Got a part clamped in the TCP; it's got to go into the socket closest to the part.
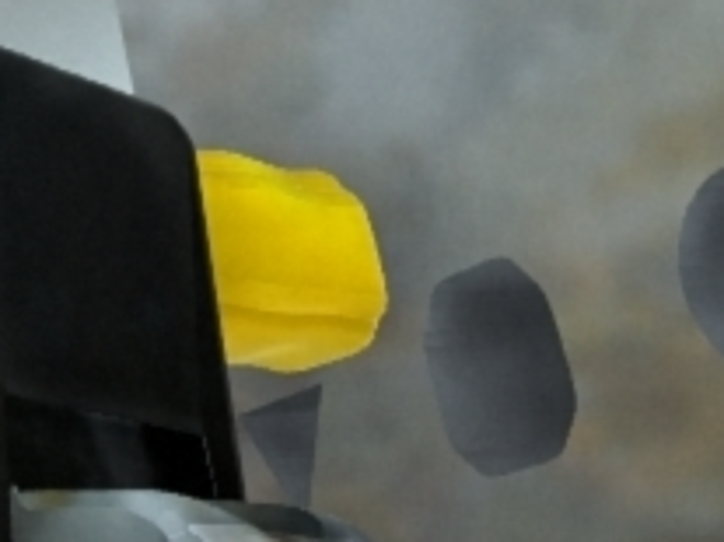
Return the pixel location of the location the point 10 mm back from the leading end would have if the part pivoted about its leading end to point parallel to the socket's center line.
(216, 276)
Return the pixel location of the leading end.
(322, 273)
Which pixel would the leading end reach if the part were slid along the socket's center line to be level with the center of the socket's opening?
(490, 269)
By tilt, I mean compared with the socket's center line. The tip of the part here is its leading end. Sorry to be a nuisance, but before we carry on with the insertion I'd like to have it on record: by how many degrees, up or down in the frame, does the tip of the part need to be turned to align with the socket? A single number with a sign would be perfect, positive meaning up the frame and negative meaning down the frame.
+5°
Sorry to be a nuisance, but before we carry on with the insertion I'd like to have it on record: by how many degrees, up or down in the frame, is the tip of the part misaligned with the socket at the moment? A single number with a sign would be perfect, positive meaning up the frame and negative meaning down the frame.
-5°
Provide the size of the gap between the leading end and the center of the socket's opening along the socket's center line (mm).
17.5 mm
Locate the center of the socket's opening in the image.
(495, 366)
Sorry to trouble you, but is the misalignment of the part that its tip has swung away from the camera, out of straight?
Yes
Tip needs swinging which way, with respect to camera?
Toward the camera.
